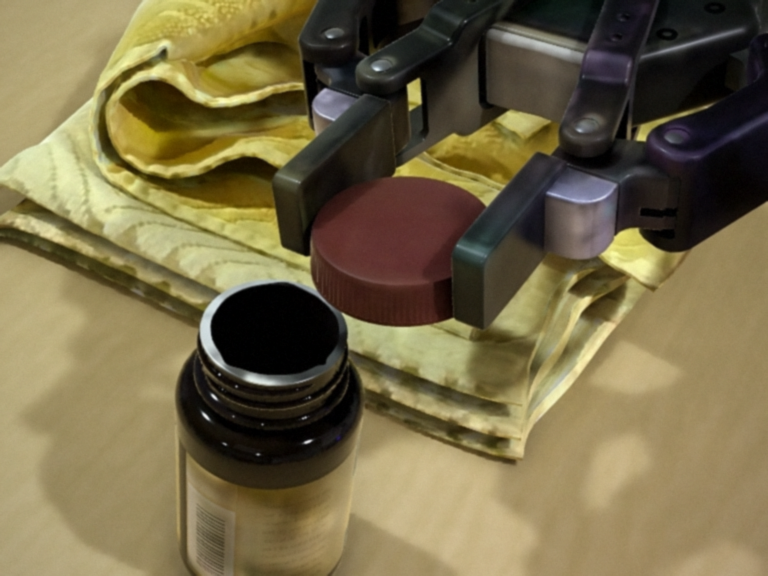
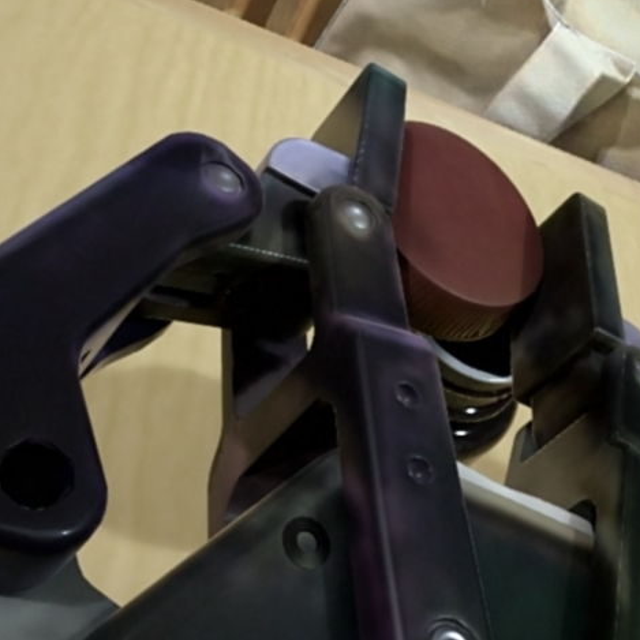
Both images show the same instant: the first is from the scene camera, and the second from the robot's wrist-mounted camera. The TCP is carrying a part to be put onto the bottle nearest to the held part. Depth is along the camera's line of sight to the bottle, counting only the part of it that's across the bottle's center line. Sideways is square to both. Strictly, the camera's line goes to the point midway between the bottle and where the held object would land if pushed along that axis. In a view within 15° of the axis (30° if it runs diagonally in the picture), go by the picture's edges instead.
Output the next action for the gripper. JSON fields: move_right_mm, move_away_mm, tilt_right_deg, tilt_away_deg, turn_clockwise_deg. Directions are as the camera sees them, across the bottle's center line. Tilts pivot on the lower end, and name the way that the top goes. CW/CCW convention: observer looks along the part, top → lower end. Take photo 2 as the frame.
{"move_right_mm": 17.1, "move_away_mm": 22.3, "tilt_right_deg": -7, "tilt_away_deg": -4, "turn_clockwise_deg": 0}
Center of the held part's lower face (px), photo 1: (404, 266)
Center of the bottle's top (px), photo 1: (274, 329)
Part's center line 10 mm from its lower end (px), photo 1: (403, 229)
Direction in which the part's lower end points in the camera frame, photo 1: [0.02, 0.77, 0.63]
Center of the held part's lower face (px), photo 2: (424, 241)
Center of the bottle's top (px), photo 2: (478, 310)
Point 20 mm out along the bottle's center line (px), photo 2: (525, 256)
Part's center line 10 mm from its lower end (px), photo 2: (456, 210)
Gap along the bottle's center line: 0.0256 m
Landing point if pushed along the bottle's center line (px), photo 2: (365, 318)
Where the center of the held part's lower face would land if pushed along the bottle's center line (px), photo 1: (392, 345)
